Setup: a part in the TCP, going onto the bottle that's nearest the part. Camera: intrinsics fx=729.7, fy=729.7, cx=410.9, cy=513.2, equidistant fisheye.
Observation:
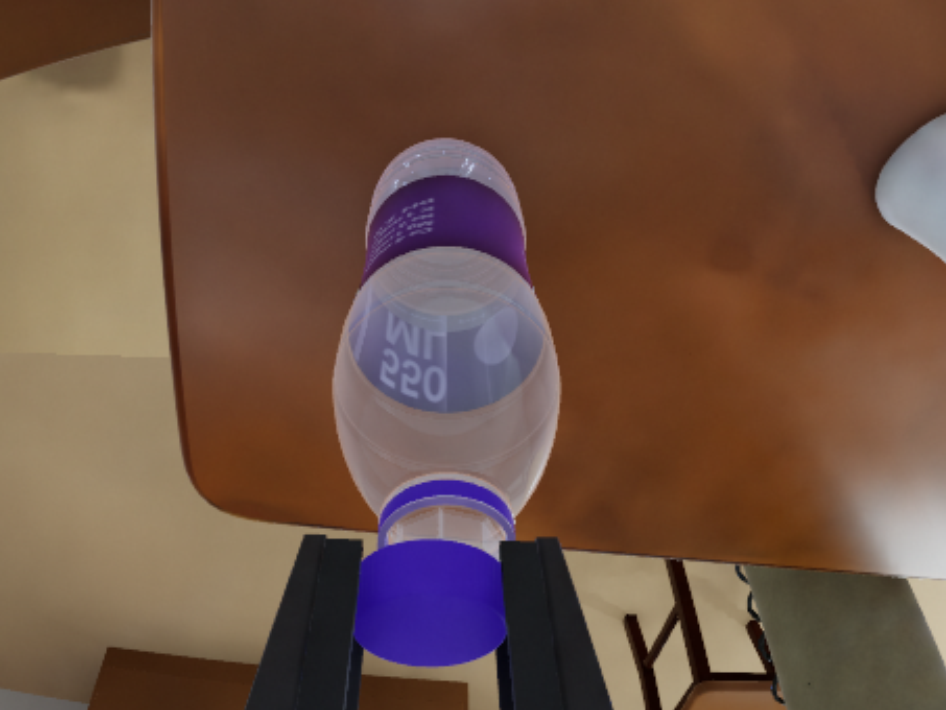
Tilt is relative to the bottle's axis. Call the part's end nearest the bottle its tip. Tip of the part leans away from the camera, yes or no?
No
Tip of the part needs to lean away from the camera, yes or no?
Yes
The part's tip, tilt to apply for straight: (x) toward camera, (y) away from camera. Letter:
y
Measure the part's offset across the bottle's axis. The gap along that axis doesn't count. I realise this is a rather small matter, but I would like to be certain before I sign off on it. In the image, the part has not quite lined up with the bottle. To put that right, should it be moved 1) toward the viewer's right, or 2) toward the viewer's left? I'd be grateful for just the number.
1
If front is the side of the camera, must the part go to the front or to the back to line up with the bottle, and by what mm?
To the back, 3.6 mm.
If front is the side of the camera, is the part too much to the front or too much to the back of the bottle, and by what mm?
Too much to the front, 3.6 mm.
